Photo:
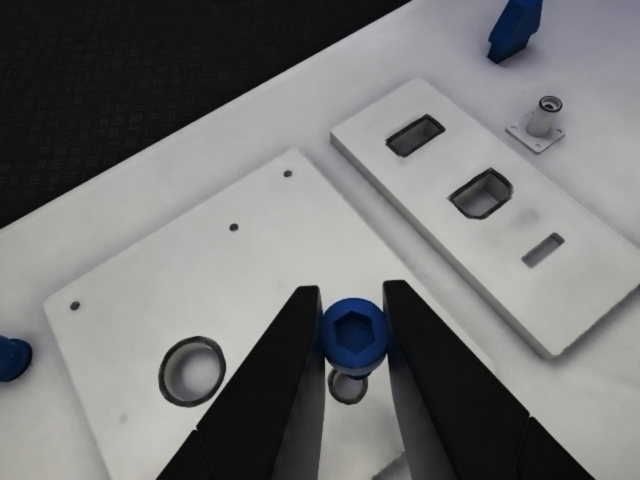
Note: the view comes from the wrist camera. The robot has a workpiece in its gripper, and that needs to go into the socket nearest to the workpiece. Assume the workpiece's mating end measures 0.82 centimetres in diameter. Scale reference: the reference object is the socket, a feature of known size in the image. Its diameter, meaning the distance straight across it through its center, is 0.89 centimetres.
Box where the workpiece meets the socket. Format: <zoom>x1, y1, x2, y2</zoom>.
<zoom>290, 310, 400, 420</zoom>
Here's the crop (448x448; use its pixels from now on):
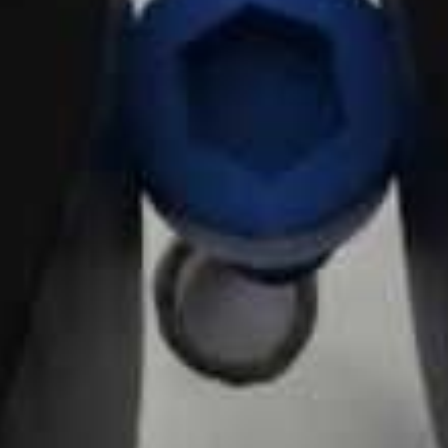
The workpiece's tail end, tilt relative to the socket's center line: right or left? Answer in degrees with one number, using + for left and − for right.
1.3
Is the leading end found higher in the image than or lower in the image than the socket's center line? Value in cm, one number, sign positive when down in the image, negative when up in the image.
0.0
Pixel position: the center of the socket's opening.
(234, 295)
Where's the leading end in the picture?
(273, 212)
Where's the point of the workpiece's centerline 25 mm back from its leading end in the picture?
(261, 102)
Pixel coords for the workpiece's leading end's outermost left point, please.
(201, 213)
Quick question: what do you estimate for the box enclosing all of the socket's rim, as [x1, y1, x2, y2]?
[175, 233, 295, 358]
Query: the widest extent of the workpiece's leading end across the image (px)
146 px
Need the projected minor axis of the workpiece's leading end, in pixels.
140 px
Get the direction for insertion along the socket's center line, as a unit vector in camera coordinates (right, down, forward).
[0.08, 0.45, 0.89]
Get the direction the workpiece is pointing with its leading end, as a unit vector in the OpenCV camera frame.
[0.10, 0.46, 0.88]
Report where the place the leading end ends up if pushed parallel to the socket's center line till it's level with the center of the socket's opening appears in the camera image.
(272, 291)
